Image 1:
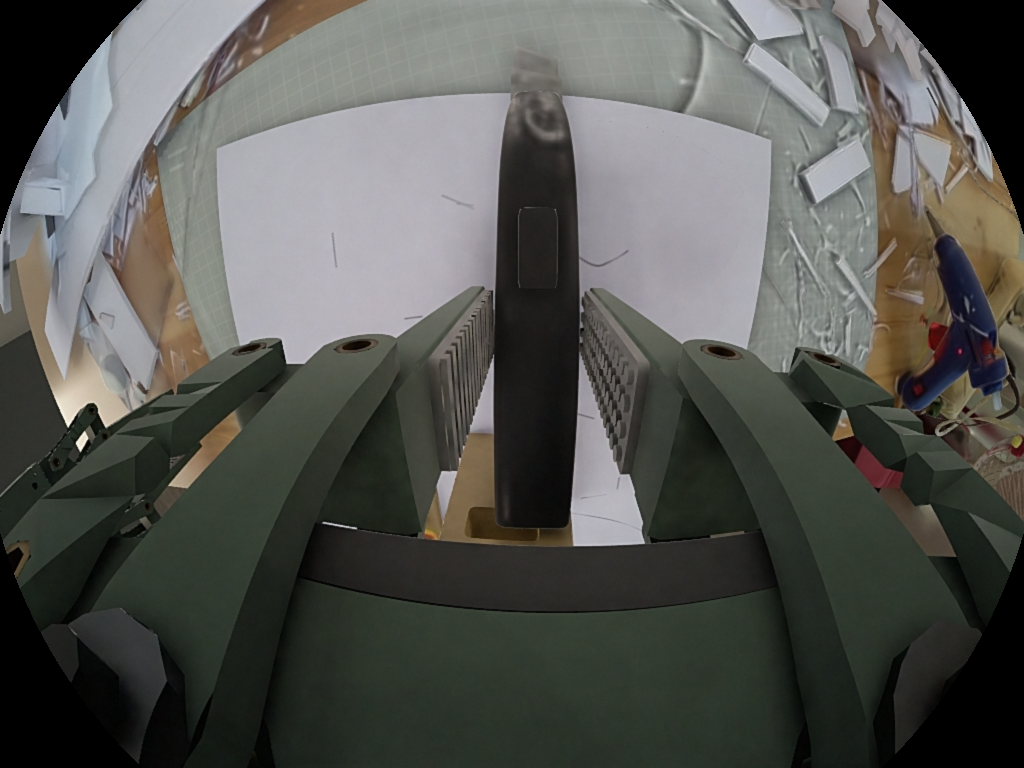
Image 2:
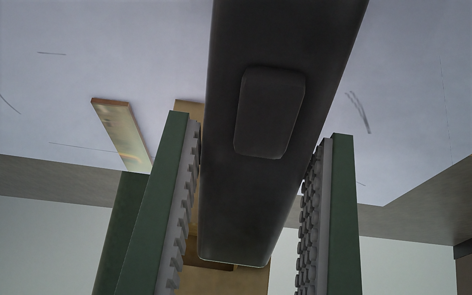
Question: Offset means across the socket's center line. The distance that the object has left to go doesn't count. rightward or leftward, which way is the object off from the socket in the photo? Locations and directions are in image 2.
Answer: rightward
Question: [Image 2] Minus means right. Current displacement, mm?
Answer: -12 mm
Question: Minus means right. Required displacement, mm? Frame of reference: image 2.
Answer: 12 mm
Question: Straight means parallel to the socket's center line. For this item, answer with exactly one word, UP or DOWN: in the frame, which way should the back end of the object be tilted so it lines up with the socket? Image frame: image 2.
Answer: DOWN
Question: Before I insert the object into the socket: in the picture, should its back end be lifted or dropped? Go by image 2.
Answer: Dropped
